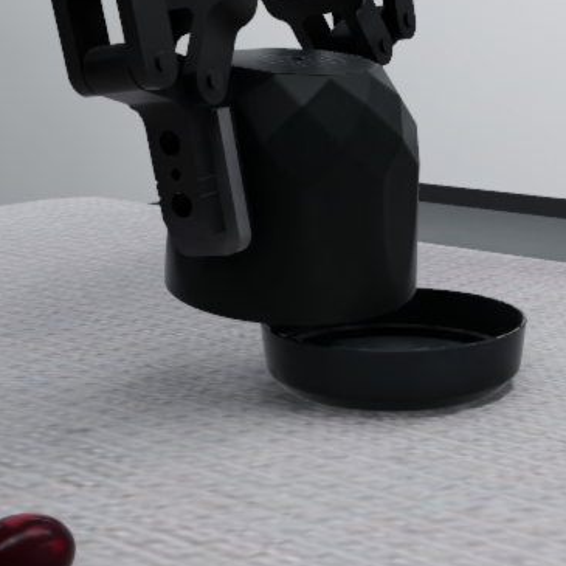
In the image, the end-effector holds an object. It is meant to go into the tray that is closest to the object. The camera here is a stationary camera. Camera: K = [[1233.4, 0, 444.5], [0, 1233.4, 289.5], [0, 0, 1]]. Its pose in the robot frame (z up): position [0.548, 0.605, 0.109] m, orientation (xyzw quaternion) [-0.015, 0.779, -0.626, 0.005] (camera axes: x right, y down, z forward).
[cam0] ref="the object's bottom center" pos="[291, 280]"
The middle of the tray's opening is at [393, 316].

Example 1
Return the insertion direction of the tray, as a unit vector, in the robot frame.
[0.00, 0.00, -1.00]

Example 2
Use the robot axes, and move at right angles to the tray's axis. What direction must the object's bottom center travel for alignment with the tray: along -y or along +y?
-y

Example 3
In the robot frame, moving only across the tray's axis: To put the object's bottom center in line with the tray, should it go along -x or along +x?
-x

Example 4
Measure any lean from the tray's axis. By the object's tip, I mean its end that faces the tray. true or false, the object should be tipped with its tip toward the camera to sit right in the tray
true

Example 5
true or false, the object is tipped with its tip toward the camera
false

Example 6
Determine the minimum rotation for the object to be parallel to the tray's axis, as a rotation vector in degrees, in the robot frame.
[7, 4, 0]

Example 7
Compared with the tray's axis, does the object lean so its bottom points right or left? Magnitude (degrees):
left, 2.8°

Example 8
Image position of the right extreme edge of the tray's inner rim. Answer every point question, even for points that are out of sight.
[522, 314]

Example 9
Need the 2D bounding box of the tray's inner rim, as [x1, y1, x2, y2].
[264, 288, 521, 349]

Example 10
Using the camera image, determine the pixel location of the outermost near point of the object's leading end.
[286, 325]

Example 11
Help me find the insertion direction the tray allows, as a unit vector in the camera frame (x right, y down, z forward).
[-0.01, 0.98, 0.22]

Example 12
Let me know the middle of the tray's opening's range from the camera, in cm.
37.7 cm

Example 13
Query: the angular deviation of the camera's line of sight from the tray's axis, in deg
76.3°

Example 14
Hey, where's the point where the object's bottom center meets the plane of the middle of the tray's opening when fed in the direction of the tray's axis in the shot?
[292, 320]
